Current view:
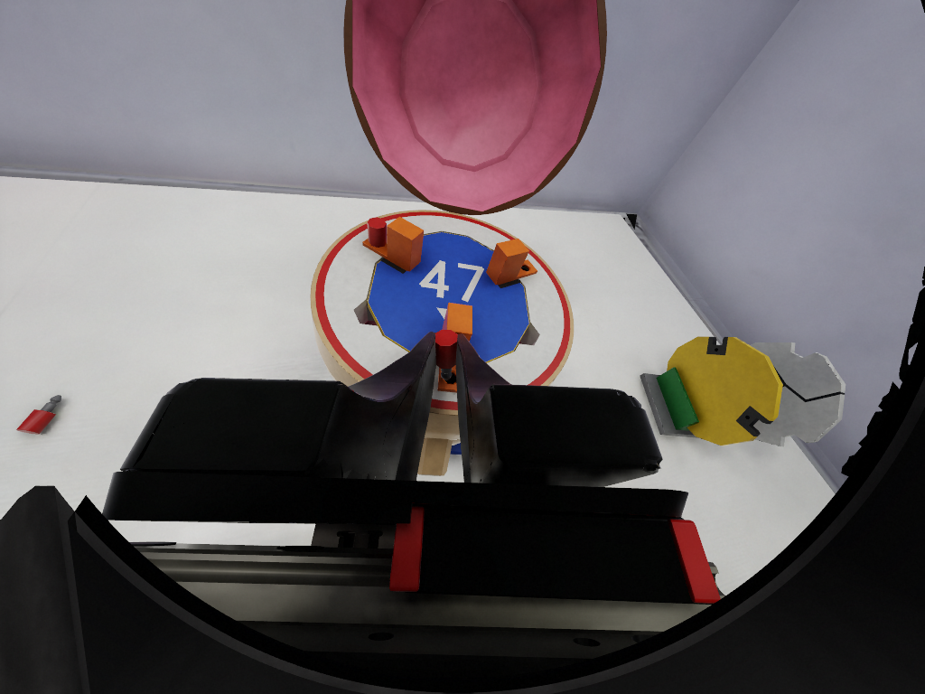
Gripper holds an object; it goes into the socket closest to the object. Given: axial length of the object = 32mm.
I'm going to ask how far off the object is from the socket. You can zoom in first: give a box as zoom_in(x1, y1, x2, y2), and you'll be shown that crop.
zoom_in(400, 330, 500, 430)
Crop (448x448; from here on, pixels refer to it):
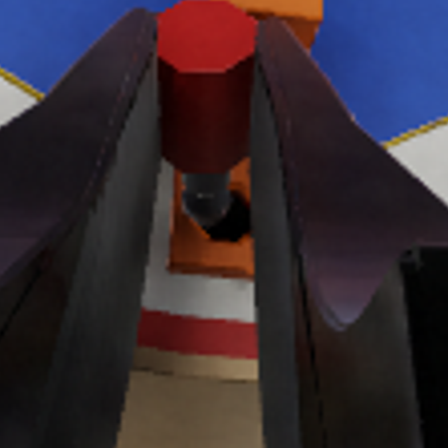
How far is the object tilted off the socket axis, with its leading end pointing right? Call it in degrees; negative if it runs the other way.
14
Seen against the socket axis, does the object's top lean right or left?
Left
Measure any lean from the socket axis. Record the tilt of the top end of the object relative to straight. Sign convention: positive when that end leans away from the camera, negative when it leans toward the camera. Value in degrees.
11°
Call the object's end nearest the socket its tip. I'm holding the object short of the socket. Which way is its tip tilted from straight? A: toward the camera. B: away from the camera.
A
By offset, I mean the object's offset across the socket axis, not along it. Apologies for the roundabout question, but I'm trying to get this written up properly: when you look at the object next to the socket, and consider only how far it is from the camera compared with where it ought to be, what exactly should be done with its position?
Move it farther from the camera
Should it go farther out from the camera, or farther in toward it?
Farther out from the camera, 4.0 mm.
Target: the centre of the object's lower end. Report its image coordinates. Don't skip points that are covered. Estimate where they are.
(206, 221)
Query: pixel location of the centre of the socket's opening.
(226, 212)
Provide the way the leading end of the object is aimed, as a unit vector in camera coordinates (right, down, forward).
[-0.03, 0.73, 0.68]
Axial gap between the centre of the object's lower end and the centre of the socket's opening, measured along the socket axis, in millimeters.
3.3 mm
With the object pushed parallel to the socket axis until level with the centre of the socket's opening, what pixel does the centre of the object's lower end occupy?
(202, 233)
